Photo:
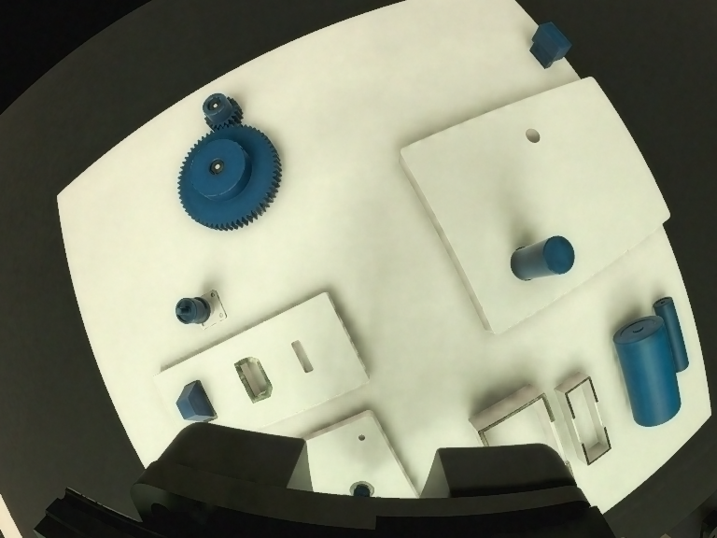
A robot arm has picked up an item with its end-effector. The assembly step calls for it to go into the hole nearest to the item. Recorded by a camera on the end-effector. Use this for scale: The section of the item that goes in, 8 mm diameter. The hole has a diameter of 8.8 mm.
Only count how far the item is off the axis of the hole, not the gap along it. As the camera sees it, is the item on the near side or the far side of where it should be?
the near side
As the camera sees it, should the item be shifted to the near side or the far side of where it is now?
the far side
